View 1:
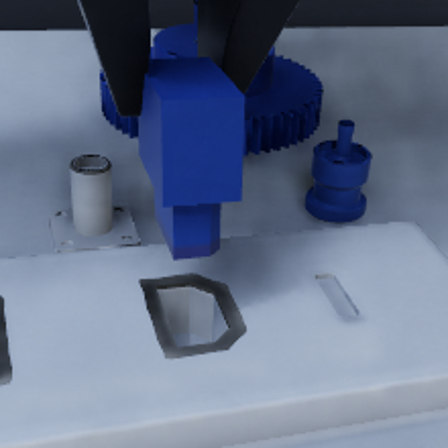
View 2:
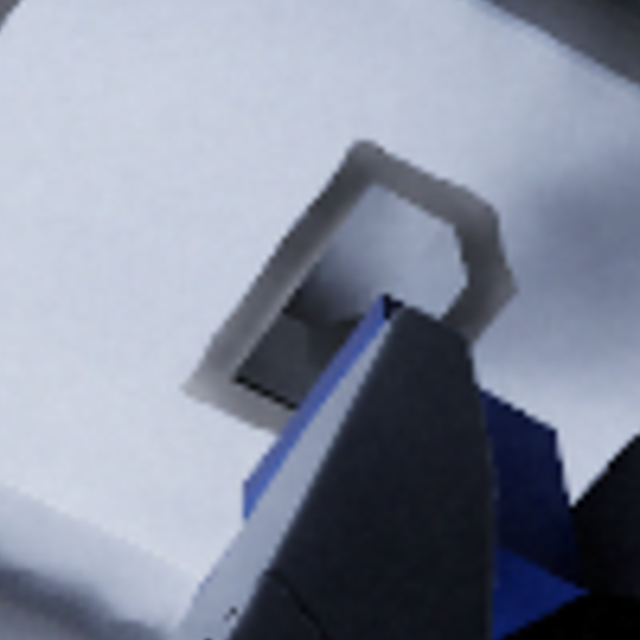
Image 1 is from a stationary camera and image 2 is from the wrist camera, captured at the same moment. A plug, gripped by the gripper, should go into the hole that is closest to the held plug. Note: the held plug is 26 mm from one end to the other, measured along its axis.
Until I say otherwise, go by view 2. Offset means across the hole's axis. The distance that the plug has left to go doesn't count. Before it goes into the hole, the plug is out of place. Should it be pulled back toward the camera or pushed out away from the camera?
Pushed out

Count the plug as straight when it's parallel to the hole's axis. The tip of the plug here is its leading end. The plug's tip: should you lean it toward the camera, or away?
toward

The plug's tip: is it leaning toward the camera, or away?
away

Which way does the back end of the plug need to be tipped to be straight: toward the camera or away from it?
The back end needs to be tipped away from the camera.
